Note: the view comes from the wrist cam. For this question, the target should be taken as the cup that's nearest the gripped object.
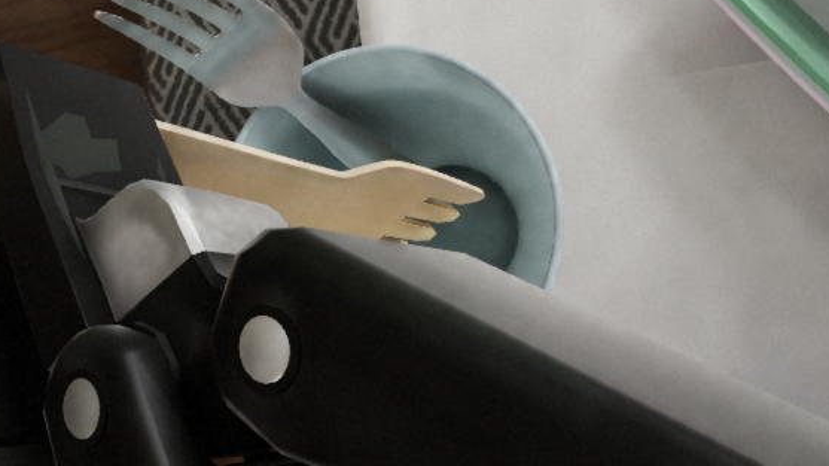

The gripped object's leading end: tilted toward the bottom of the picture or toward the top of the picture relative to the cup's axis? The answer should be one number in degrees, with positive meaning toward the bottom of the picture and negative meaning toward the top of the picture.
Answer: 4

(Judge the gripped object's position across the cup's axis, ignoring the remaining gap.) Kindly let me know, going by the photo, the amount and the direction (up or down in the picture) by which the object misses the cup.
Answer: Down, 2.7 mm

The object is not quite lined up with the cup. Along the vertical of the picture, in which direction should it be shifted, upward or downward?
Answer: Upward

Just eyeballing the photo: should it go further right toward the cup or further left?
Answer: It should go further left.

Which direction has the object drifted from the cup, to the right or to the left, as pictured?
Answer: It has drifted to the right.

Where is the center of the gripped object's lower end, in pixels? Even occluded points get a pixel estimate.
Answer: [443, 225]

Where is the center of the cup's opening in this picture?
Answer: [375, 216]

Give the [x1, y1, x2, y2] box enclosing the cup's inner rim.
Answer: [223, 51, 553, 390]

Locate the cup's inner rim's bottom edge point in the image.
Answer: [379, 390]

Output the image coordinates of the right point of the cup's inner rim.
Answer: [554, 213]

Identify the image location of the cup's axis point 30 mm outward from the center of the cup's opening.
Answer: [342, 210]

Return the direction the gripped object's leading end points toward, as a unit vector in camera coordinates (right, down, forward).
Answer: [0.63, 0.17, 0.76]

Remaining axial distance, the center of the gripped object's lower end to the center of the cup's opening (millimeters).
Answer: Unclear when looking along the axis: probably 0 to 11 mm. A look from the side would help.

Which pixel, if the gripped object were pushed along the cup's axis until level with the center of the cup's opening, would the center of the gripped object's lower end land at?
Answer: [446, 226]

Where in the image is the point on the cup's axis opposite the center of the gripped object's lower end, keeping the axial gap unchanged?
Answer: [371, 215]
